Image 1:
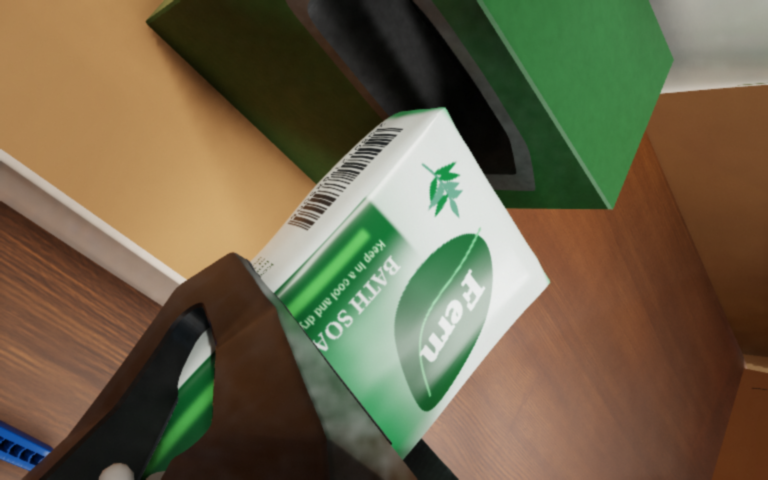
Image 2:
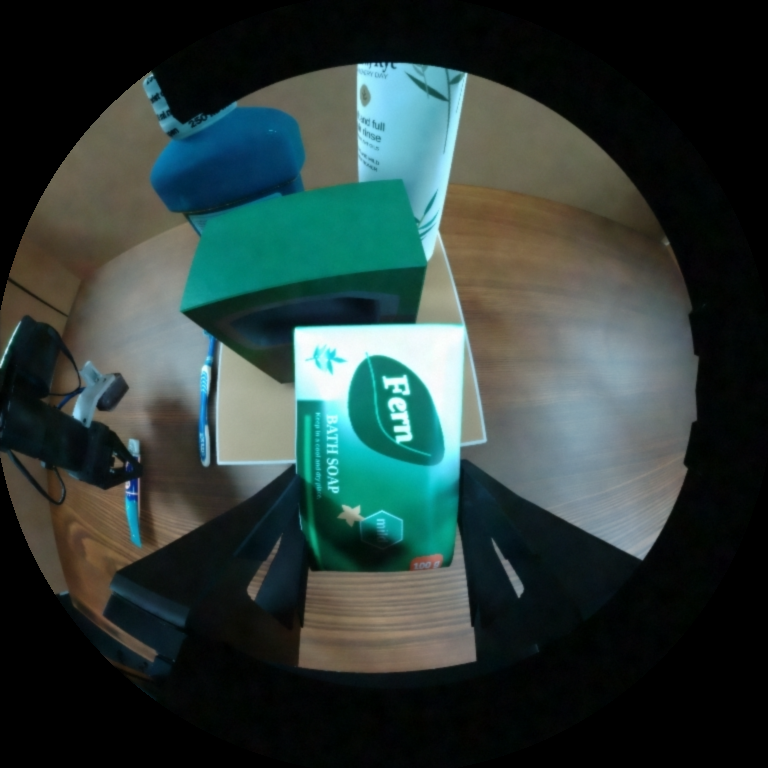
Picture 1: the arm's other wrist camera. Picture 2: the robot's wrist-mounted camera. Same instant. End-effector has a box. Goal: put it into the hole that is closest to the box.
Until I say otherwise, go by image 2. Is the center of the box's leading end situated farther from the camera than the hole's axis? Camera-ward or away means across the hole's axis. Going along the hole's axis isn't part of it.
no
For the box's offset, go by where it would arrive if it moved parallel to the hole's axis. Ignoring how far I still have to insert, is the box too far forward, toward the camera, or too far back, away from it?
It's too far forward.
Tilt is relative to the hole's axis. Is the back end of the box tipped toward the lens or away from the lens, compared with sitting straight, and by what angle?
Away from the lens, 13°
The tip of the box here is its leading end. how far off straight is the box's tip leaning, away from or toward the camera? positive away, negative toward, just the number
-13°
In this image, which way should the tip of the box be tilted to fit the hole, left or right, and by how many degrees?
Left, 5 degrees
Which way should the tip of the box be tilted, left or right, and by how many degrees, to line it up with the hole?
Left, 5 degrees
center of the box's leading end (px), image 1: (477, 195)
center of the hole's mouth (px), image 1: (419, 90)
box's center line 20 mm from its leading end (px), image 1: (422, 258)
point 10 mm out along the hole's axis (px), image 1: (398, 125)
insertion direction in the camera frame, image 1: [0.46, -0.82, 0.35]
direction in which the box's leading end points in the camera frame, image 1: [0.65, -0.72, 0.23]
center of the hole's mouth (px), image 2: (307, 323)
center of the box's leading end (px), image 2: (380, 328)
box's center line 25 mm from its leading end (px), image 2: (381, 399)
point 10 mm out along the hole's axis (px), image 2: (308, 347)
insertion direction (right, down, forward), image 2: [-0.12, -0.96, 0.25]
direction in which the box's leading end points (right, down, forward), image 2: [-0.01, -1.00, 0.03]
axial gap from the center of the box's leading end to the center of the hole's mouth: 7.3 mm
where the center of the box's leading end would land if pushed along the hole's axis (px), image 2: (378, 310)
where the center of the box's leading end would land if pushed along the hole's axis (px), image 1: (490, 171)
